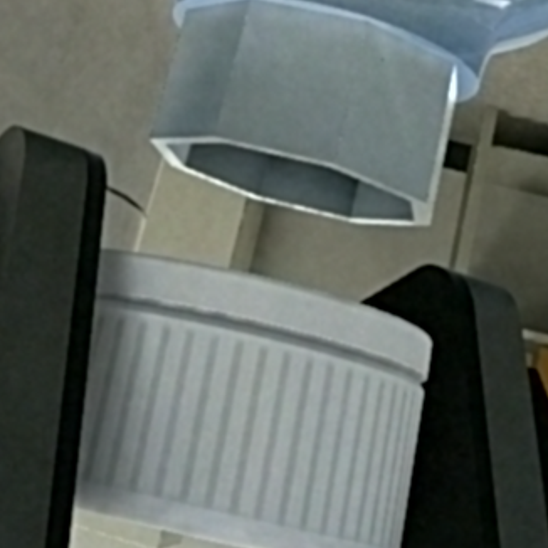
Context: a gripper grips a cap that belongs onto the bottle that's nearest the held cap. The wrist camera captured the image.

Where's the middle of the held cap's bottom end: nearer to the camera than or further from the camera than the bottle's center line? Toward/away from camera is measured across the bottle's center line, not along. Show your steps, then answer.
Leading end at (227, 298), bottle at (291, 183)
Gap along the axis ≈ 12.6 mm
Pushed straight on, it lands at (266, 146)
Its miss has a component of 28.6 px nearer to the camera
Scale that way ≈ 2.16 px/mm
Offset = 28.6 / 2.16 = 13.2 mm
Answer: nearer
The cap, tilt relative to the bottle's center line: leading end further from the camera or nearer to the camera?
further
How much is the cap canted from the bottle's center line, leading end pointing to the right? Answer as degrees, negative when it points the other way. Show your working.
Leading end at (227, 298)
10 mm back along its center line: (201, 429)
If it were straight, that would be at (194, 428)
The difference has a component of 6.8 px to the right
At about 12.92 px/mm, that's 6.8 / 12.92 = 0.5 mm
Its tail end leans asin(0.5 / 10) = 3° that way, so its leading end points to the left
Answer: -3
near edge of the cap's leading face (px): (231, 268)
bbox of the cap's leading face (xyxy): [28, 244, 431, 346]
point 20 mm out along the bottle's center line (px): (237, 407)
